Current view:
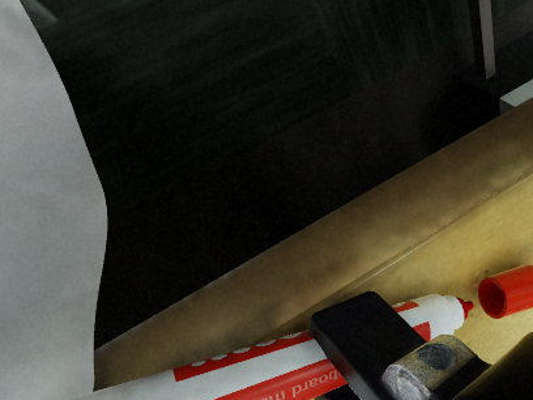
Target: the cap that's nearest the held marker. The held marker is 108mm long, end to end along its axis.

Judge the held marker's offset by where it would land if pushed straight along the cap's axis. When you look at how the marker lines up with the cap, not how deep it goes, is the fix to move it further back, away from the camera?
No

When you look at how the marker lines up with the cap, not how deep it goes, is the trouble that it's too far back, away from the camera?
Yes

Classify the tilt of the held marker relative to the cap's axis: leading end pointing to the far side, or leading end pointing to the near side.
far side

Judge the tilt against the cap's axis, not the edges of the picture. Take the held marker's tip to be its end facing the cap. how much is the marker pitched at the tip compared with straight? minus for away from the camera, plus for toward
-7°

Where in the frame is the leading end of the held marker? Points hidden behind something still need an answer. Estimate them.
(470, 305)

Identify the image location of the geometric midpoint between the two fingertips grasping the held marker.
(335, 334)

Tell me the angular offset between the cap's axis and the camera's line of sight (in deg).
50

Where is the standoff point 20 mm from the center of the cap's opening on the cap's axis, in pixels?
(450, 312)

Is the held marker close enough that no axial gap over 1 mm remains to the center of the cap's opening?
no

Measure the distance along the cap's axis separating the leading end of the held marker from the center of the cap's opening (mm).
7.3

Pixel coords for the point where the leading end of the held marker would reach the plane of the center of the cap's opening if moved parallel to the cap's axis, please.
(485, 300)
